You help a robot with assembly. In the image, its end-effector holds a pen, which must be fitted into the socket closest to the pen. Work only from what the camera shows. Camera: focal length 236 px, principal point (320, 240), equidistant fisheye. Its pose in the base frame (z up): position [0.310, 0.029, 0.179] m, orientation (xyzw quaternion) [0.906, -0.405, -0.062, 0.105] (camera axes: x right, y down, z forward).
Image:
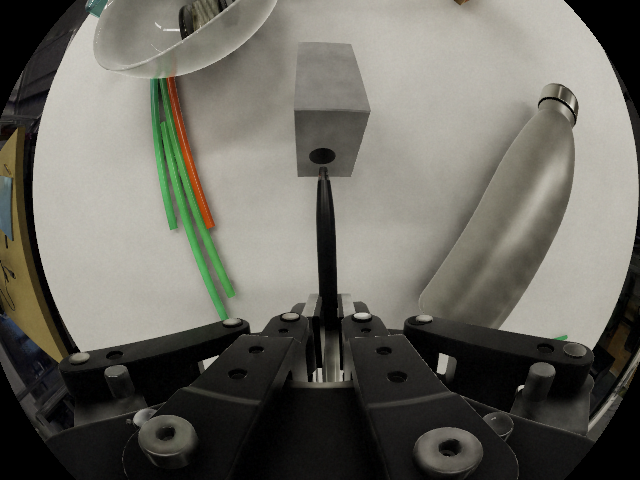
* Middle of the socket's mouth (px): (322, 156)
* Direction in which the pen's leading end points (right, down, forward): [-0.04, -1.00, -0.06]
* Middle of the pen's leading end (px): (323, 166)
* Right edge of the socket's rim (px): (335, 155)
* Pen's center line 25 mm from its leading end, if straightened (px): (325, 215)
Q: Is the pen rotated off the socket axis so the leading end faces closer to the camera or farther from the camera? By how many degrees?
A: 21 degrees closer
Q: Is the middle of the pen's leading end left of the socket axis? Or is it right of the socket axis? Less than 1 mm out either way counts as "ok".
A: ok
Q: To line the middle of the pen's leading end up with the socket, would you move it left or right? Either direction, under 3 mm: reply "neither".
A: neither
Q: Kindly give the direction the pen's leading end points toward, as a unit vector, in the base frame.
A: [0.70, 0.69, -0.18]
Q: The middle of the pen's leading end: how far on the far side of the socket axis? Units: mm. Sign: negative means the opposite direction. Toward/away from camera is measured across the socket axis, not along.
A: 4
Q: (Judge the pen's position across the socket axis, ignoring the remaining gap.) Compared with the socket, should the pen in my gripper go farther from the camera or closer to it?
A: It should go closer to the camera.
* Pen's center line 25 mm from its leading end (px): (325, 220)
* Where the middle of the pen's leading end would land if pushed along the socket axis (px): (323, 161)
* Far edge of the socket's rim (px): (322, 164)
